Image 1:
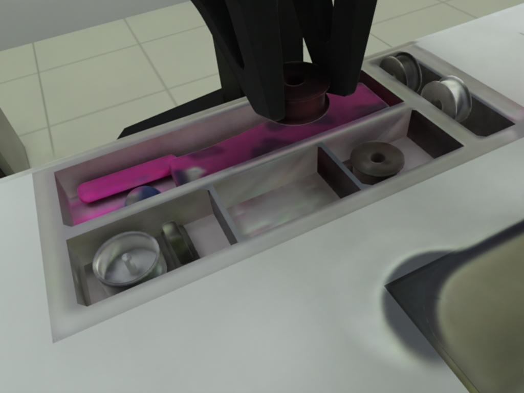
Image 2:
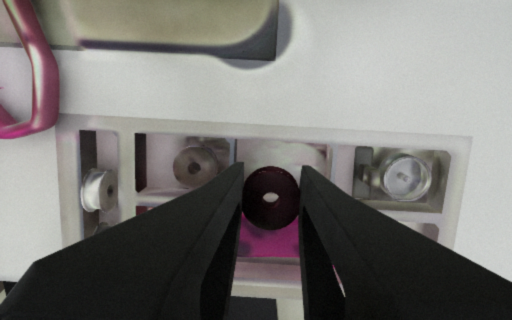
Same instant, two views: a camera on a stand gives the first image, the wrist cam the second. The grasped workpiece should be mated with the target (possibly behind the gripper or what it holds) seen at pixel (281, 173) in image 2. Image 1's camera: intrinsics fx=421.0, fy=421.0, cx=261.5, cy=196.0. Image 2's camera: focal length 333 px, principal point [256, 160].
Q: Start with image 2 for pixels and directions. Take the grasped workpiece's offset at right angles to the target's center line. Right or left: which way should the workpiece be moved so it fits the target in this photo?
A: right
